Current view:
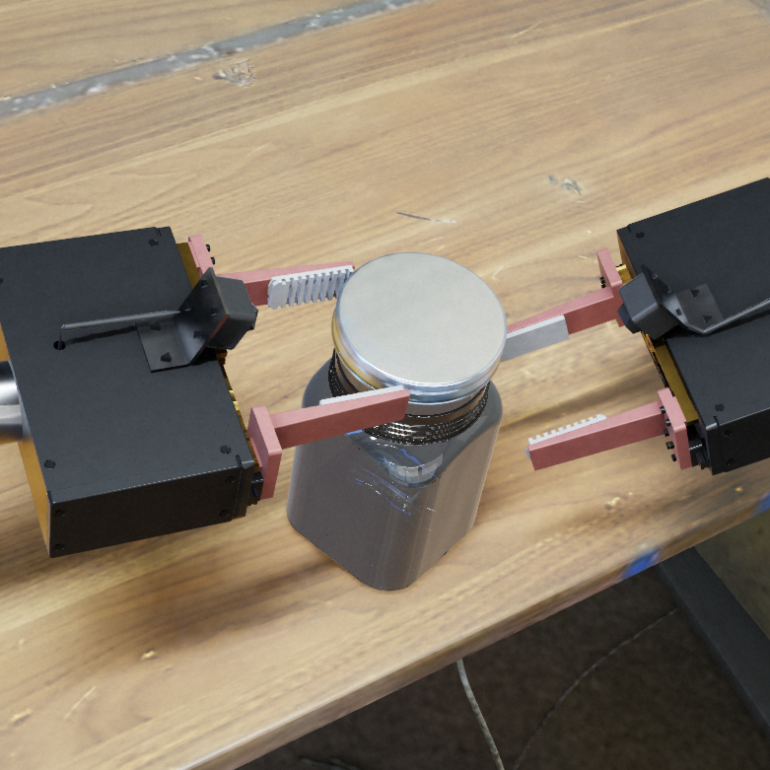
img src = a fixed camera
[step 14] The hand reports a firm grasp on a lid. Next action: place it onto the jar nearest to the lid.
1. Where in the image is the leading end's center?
(416, 337)
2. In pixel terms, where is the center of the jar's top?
(414, 357)
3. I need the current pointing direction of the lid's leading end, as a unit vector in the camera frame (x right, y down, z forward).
[-0.20, 0.60, 0.77]
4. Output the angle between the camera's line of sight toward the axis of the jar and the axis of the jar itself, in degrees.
42.7°
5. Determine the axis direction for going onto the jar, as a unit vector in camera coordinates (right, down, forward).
[-0.17, 0.65, 0.74]
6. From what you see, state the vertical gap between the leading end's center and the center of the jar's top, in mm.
14 mm
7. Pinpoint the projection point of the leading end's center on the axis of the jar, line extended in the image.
(418, 338)
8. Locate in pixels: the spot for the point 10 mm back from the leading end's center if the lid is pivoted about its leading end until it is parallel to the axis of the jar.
(418, 323)
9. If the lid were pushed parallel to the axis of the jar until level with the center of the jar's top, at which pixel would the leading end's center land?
(412, 356)
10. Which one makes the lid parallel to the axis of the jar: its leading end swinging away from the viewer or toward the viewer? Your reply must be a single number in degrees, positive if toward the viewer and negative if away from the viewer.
3.4
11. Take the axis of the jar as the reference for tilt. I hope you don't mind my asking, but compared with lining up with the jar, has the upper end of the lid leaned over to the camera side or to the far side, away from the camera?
Camera side
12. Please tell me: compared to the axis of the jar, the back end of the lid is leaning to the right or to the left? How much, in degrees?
right, 1.9°
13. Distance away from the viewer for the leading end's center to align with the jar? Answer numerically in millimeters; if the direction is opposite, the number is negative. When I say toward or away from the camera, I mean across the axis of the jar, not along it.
0
